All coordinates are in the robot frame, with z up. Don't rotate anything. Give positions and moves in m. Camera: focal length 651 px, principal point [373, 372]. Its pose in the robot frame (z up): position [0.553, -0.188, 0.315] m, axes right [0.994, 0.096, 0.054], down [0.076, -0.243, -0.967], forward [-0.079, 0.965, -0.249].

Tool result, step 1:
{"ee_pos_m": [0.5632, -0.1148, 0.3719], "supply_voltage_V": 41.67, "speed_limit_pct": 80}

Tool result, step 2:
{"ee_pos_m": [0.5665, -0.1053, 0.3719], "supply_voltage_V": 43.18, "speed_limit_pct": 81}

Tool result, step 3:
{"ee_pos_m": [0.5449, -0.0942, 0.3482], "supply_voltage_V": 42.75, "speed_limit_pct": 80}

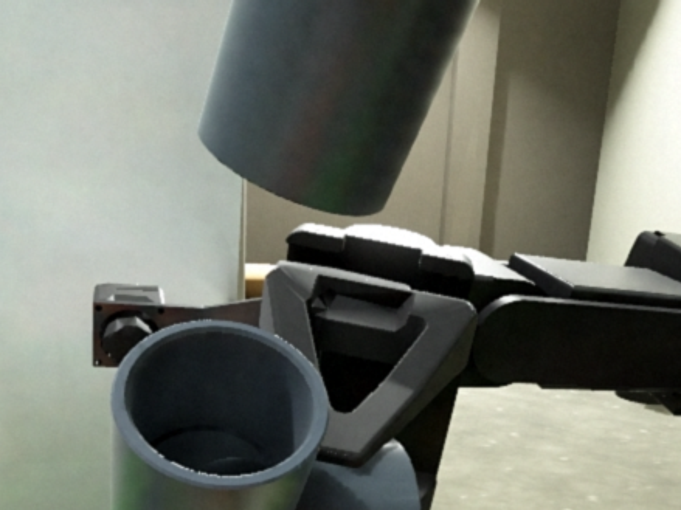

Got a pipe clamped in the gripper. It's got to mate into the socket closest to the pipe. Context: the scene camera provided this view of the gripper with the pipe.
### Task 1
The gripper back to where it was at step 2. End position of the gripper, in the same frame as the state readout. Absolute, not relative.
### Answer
[0.5665, -0.1053, 0.3719]

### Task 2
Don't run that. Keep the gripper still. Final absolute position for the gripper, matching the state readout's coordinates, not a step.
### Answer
[0.5449, -0.0942, 0.3482]

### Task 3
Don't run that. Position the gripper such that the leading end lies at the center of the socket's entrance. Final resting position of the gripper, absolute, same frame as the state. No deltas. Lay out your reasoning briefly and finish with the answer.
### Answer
Now at [0.5449, -0.0942, 0.3482]
Move by [-0.0122, 0.0033, -0.0393]
x: 0.5449 - 0.0122 = 0.5327
y: -0.0942 + 0.0033 = -0.0909
z: 0.3482 - 0.0393 = 0.3089
Final answer: [0.5327, -0.0909, 0.3089]
